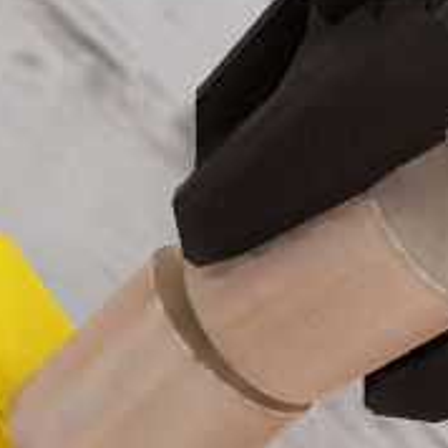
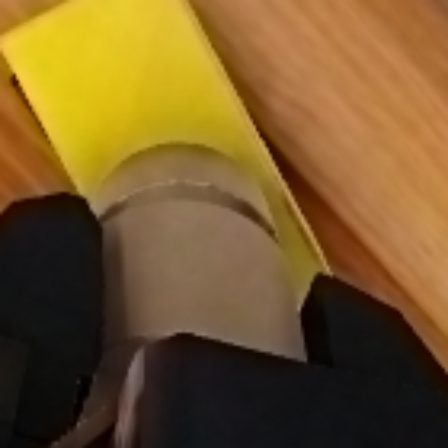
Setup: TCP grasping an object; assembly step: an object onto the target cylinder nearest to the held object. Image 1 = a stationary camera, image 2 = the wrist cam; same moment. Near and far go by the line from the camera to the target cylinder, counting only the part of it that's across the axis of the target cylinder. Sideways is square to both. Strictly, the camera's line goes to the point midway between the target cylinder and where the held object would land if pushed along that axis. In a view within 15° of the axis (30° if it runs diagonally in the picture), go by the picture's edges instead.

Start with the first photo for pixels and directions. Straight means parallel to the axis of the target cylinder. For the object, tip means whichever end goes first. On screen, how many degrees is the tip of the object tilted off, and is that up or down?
10°, up
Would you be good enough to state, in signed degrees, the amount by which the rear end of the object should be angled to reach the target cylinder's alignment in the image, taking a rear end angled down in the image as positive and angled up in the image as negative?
-10°
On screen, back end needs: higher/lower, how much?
Higher, 10°
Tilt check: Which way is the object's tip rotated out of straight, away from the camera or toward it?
The tip is rotated 11° away from the camera.
